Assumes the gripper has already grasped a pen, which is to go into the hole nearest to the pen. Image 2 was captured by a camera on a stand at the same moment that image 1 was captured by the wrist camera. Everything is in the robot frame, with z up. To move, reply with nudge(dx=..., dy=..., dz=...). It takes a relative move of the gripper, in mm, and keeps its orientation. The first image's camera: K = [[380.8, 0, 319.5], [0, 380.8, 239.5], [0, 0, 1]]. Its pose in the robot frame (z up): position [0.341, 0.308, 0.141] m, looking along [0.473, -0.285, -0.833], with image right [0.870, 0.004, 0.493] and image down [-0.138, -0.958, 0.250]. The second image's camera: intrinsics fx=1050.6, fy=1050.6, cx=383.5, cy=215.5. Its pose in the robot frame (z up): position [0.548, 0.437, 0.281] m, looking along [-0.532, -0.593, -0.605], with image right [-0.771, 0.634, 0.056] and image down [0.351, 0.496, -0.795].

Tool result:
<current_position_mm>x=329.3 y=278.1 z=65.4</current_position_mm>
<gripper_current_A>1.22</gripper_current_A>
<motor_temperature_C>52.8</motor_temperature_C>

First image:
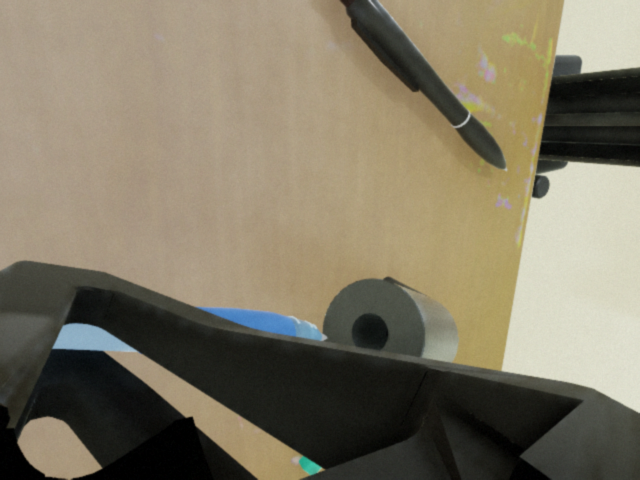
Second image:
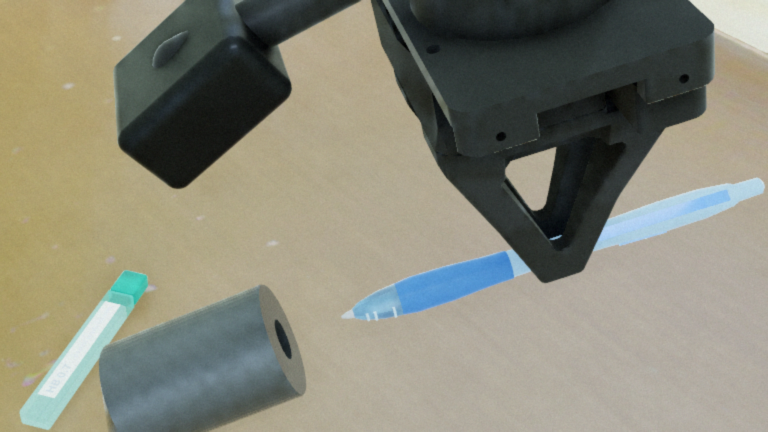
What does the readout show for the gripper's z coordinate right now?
65.4

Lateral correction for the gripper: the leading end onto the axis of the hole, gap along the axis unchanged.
nudge(dx=3.8, dy=3.1, dz=4.2)
